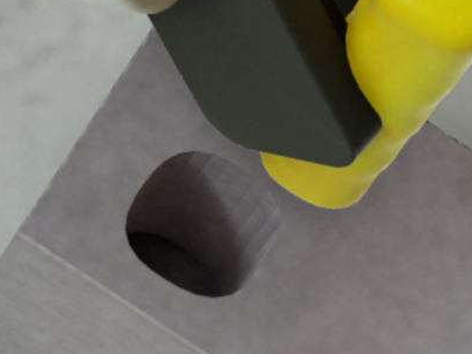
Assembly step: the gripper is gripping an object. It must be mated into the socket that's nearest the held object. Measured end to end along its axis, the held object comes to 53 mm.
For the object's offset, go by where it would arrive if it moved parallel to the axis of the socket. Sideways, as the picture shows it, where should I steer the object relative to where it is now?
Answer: Further left
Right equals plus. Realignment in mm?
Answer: -6.1 mm
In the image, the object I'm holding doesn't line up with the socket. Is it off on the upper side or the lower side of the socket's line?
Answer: lower
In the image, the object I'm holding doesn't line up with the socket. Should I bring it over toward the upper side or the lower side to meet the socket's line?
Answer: upper
